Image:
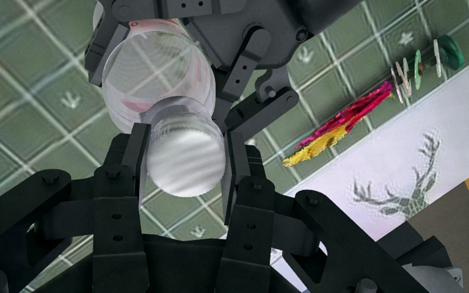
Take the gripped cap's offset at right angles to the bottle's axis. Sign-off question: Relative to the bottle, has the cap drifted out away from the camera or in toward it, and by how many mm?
In toward the camera, 2.6 mm

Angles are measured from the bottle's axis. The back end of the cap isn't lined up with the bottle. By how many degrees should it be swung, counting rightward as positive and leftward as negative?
+12°

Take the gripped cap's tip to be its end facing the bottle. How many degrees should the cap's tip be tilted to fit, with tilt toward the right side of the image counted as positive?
-12°

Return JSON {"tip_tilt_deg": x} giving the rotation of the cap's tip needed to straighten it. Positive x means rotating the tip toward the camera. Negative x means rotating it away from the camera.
{"tip_tilt_deg": 4}

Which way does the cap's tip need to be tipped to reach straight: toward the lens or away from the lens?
Toward the lens, by 4°.

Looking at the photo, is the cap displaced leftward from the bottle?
No

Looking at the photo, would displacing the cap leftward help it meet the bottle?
Yes

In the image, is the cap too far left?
No
